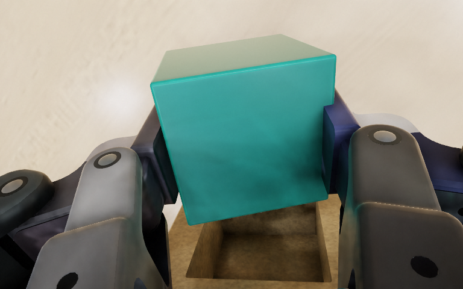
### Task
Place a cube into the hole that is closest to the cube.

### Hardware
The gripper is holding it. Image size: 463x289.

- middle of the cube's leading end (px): (246, 173)
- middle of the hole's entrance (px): (259, 227)
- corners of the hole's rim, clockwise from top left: (215, 192), (315, 189), (332, 283), (184, 277)
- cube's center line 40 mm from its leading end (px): (234, 67)
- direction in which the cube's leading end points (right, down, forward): [0.12, 0.87, 0.48]
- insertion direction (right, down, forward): [0.15, 0.89, 0.42]
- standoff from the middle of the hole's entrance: 0.0215 m
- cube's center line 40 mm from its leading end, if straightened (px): (230, 66)
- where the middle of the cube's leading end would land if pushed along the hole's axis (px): (253, 217)
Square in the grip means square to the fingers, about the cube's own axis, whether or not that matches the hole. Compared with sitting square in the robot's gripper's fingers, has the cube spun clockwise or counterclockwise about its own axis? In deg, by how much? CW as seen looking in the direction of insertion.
counterclockwise, 10.2°
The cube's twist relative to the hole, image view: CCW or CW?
CCW
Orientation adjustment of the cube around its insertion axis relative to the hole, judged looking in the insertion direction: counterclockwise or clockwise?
clockwise
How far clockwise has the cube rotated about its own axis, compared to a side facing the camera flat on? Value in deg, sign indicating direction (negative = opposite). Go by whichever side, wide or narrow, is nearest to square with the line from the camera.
-6.7
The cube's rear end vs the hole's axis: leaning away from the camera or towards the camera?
towards
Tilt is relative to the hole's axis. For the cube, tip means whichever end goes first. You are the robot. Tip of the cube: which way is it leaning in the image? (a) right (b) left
b
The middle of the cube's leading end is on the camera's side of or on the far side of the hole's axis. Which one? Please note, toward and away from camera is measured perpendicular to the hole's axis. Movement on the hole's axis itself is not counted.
far side
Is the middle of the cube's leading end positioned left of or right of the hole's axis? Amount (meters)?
left, 0.0020 m
